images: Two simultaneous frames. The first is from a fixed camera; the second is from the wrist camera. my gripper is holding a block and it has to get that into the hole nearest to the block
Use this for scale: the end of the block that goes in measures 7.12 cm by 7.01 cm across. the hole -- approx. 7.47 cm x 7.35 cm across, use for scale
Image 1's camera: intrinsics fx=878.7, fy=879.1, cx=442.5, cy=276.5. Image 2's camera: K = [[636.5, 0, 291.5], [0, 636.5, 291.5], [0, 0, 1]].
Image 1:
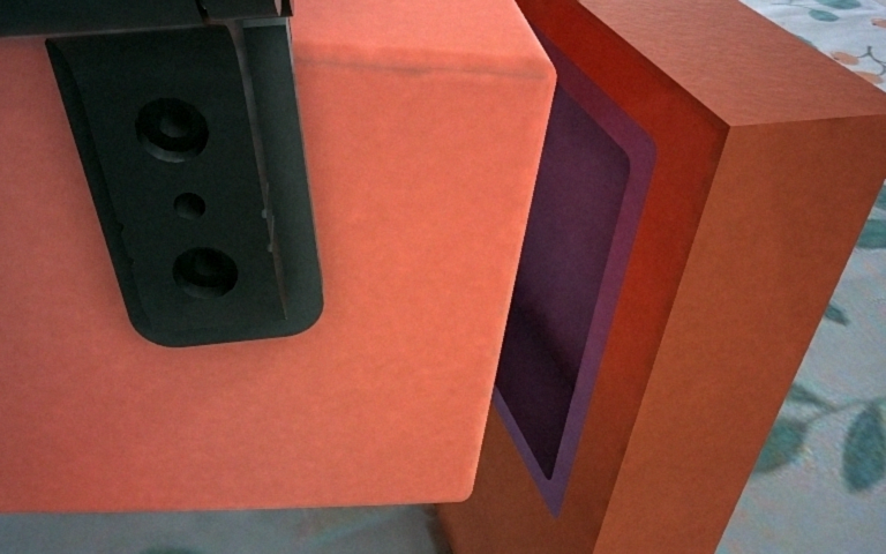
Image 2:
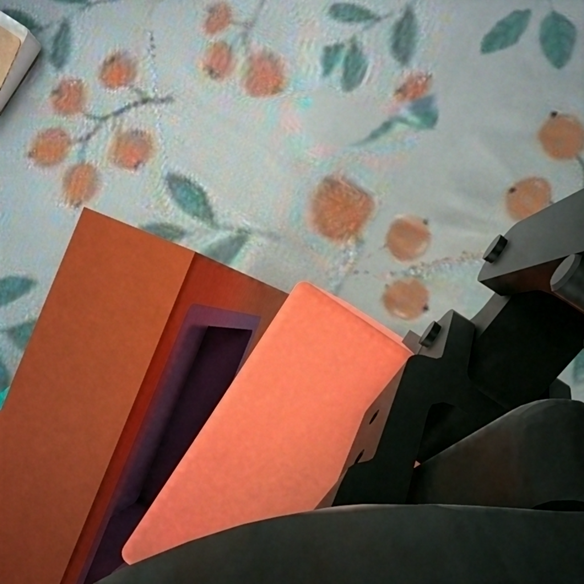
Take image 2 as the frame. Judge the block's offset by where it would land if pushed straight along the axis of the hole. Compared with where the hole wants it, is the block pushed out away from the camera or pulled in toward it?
Pulled in
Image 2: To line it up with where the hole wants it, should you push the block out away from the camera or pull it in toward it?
Push out
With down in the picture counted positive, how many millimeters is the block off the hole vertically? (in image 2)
-17 mm
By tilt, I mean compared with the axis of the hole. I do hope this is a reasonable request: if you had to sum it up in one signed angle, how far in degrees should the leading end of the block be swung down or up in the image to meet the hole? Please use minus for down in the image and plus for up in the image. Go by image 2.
-12°
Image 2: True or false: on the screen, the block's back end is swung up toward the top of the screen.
False
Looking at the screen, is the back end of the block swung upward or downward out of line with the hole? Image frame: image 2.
downward
